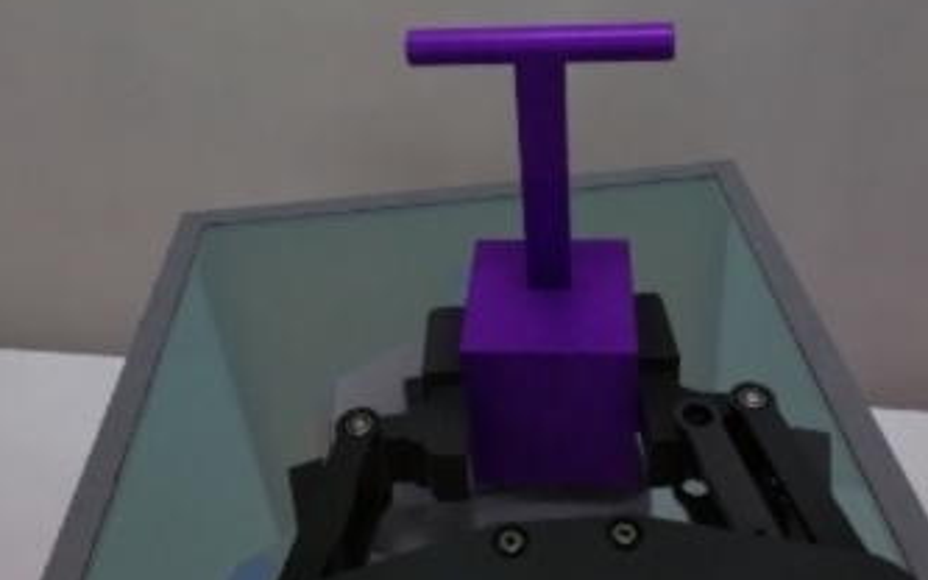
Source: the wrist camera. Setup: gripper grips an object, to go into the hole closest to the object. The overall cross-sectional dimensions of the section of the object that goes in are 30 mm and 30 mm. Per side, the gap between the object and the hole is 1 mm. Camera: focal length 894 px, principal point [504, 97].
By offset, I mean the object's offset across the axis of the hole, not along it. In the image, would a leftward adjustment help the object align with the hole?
Yes
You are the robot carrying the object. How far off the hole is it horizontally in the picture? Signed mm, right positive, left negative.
+15 mm
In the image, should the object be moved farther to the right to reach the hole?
No
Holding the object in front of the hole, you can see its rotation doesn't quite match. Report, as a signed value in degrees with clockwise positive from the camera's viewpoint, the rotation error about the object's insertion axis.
+10 degrees
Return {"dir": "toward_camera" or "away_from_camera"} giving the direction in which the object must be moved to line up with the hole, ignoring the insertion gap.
{"dir": "away_from_camera"}
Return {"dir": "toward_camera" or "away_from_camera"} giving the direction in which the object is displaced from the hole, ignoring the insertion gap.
{"dir": "toward_camera"}
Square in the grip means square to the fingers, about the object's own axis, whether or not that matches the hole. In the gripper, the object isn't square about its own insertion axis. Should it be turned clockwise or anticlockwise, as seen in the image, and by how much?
anticlockwise, 6°
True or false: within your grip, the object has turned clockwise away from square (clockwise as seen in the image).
True
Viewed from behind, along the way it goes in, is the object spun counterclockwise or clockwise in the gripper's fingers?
clockwise
